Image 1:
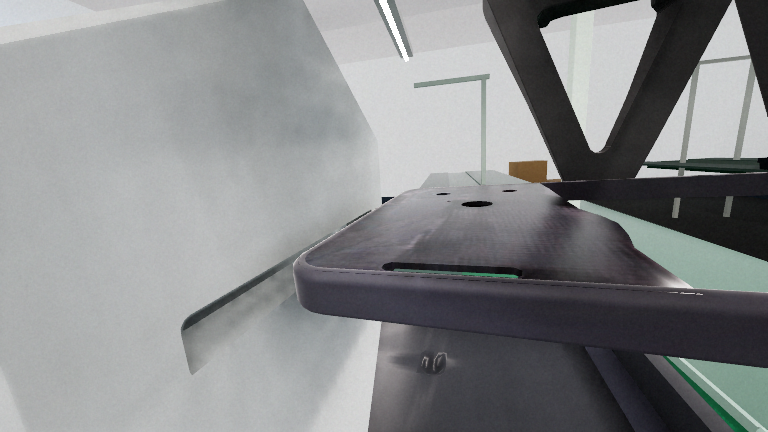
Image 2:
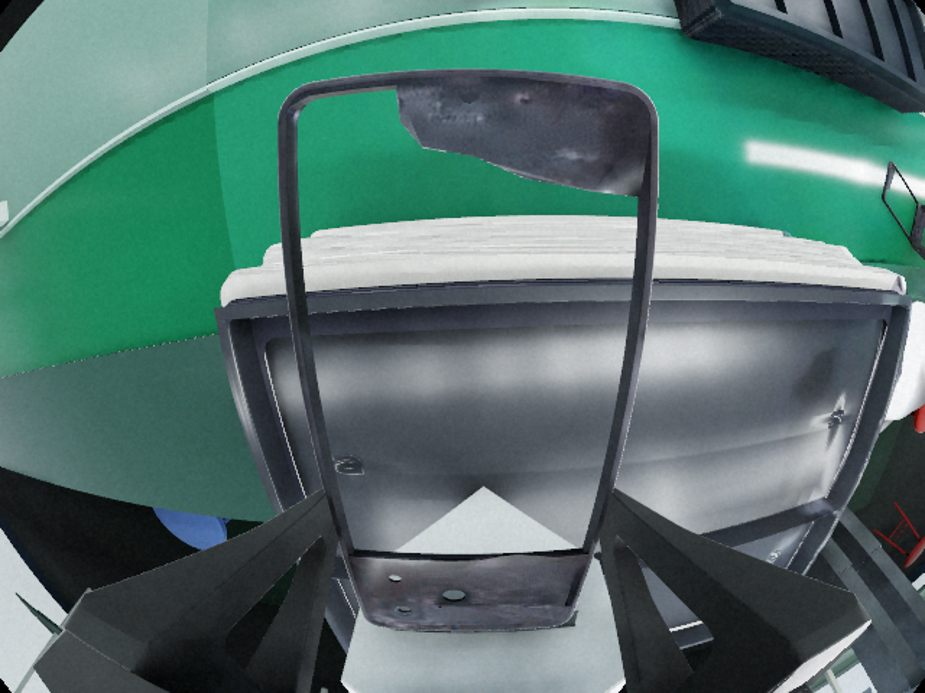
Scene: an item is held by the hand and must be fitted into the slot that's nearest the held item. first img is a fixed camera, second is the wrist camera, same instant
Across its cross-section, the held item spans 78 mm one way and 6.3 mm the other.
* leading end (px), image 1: [370, 221]
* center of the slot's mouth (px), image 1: [325, 251]
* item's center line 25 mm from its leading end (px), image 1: [466, 220]
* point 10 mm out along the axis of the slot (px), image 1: [360, 252]
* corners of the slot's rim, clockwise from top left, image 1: [177, 321], [372, 208], [373, 228], [190, 376]
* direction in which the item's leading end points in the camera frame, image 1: [-0.94, 0.01, 0.34]
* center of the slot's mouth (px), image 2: [484, 624]
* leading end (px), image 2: [468, 625]
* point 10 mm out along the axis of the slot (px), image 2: [484, 613]
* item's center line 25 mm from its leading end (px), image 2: [468, 592]
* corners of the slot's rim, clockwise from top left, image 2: [391, 614], [578, 609], [582, 625], [388, 629]
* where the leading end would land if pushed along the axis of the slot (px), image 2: [469, 638]
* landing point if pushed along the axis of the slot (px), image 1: [333, 221]
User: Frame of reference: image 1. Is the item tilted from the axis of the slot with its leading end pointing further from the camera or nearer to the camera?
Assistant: further
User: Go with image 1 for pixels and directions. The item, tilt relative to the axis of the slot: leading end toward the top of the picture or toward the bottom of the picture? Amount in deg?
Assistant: 0 deg
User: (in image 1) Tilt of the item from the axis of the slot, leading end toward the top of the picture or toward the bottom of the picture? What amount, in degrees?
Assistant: 0 deg
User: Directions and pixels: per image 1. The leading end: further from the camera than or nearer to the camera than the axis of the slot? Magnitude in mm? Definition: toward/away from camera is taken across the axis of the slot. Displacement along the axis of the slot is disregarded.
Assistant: further, 4 mm
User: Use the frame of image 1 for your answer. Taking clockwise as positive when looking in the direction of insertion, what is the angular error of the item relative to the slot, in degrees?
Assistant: -2°
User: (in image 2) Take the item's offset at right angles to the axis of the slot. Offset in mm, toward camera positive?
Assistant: 6 mm
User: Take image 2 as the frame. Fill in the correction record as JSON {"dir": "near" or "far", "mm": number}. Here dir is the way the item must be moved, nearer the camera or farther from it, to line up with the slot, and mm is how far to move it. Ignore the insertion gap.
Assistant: {"dir": "far", "mm": 6}
